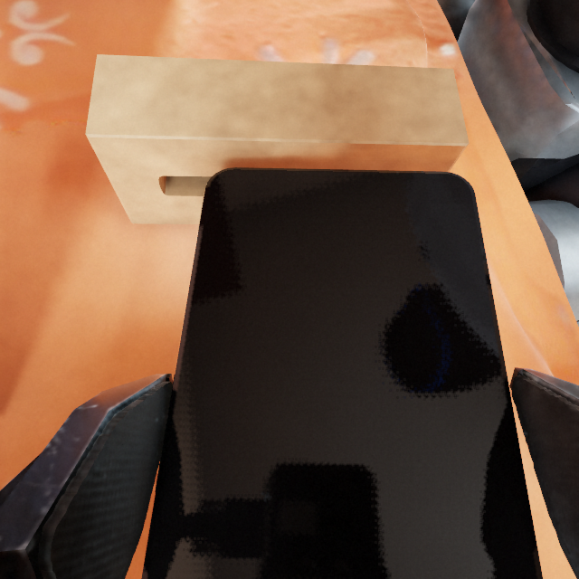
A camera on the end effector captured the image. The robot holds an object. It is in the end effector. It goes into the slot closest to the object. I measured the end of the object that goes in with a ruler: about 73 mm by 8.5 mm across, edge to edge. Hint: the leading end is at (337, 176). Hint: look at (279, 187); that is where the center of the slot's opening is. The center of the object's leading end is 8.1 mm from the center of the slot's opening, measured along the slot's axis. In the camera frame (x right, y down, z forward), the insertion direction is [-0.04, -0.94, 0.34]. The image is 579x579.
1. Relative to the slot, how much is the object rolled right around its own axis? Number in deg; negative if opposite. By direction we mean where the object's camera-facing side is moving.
-6
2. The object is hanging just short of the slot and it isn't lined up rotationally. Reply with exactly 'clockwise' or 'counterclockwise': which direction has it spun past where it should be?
counterclockwise
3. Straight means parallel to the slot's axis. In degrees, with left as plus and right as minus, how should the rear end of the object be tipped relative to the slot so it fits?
-4°
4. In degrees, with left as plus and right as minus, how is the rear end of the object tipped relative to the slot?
+4°
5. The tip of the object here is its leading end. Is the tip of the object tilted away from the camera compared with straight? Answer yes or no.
yes
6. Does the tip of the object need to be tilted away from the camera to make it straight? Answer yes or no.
no
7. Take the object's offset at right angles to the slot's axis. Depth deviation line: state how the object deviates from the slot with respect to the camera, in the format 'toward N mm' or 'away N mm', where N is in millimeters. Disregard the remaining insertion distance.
toward 16.1 mm
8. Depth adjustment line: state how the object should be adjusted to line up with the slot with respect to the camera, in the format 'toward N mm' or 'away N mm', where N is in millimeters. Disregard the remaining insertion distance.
away 16.1 mm
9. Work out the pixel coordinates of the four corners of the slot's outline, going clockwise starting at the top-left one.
(156, 175), (398, 179), (388, 198), (163, 195)
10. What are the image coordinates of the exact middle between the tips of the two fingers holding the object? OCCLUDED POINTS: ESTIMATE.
(337, 382)
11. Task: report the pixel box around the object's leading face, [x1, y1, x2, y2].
[218, 164, 461, 188]
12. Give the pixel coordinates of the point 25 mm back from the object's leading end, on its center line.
(337, 252)
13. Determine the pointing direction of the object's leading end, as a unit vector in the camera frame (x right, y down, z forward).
[0.05, -0.90, 0.44]
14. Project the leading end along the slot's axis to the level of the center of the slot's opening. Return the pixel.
(335, 152)
